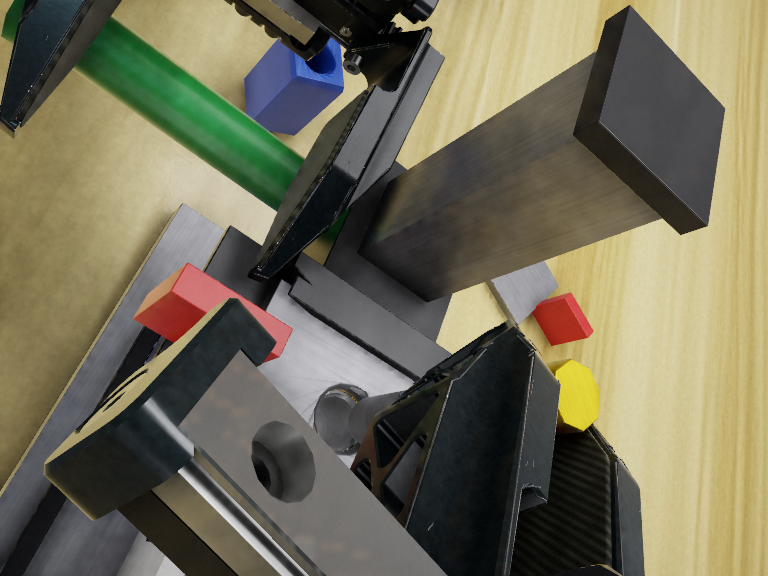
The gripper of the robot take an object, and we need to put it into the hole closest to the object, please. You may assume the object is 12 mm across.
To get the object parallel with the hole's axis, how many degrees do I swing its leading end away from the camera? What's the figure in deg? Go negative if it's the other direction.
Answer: 0
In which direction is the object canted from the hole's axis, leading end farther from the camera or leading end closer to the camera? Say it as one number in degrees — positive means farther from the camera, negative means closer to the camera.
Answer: 0
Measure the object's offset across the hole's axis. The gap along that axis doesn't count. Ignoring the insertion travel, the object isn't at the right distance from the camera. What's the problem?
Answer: It's too far from the camera.
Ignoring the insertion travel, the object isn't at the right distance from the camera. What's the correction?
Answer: Bring it closer to the camera.
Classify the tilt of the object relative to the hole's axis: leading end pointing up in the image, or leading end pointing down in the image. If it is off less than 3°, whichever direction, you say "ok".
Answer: ok
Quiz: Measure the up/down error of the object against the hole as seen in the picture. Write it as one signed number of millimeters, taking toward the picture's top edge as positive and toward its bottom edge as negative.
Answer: -2 mm
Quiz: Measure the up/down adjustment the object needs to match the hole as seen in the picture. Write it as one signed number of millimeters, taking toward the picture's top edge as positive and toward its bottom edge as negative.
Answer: +2 mm
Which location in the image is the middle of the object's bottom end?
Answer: (364, 423)
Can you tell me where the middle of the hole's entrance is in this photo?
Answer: (345, 419)
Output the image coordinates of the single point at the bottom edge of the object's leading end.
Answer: (368, 446)
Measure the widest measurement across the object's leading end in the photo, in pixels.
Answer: 46 px
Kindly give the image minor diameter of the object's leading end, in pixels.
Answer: 38 px
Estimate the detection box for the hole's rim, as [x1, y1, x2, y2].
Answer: [316, 385, 373, 453]
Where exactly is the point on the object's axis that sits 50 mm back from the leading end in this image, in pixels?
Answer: (510, 403)
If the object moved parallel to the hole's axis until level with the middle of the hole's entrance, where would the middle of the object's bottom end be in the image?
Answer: (363, 423)
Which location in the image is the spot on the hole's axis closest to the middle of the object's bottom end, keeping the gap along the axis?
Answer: (347, 418)
